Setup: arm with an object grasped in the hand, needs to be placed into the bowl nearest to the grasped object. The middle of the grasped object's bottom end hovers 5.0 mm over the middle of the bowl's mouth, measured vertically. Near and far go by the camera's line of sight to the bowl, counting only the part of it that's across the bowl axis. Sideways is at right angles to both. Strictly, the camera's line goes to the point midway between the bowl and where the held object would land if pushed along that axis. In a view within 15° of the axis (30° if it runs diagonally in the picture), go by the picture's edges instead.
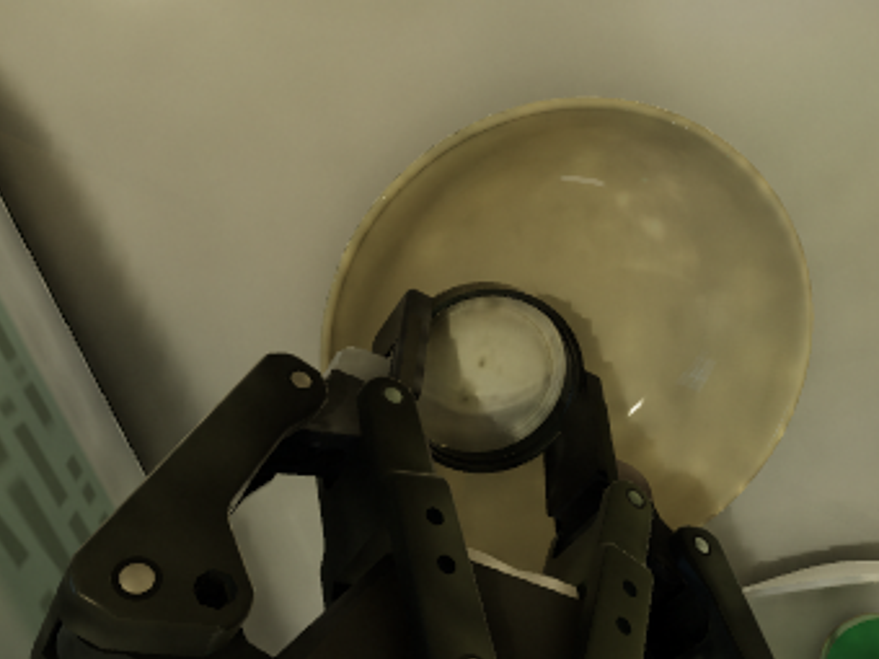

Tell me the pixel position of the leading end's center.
[481, 370]
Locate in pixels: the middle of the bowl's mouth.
[579, 364]
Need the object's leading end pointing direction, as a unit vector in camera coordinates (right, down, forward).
[-0.24, -0.26, 0.94]
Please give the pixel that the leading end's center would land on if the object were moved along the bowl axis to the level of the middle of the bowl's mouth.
[478, 364]
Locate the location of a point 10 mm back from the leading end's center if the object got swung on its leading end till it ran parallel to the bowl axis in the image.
[486, 383]
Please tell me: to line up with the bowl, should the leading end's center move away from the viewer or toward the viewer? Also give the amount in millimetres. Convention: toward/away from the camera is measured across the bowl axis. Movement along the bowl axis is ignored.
Away, 15 mm
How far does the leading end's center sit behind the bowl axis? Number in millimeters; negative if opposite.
-15
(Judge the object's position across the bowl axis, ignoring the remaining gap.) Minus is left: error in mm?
-24 mm
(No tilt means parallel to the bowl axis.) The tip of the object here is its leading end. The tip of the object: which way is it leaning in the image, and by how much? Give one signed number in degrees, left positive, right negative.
5°
